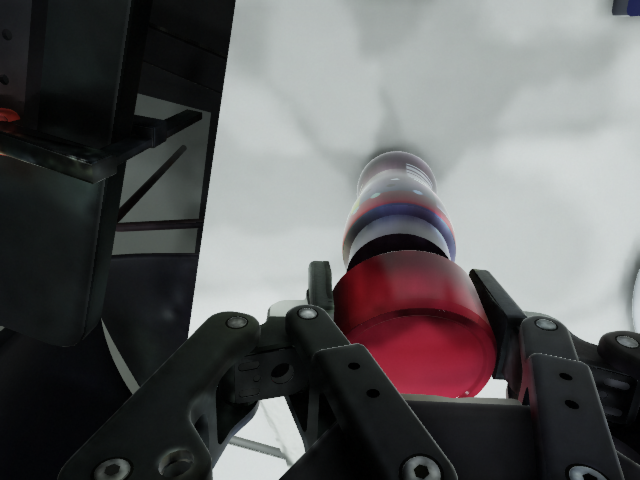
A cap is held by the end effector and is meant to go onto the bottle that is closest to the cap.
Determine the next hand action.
Swing the cap's back end 4° to the left and 7° toward the viewer, pivoting on its leading end. Then slide it straight on.
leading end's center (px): (400, 309)
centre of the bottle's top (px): (399, 282)
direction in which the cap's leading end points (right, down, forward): [0.04, -0.54, 0.84]
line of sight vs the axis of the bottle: 31°
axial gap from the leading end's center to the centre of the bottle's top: 18.5 mm
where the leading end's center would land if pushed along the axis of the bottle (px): (399, 282)
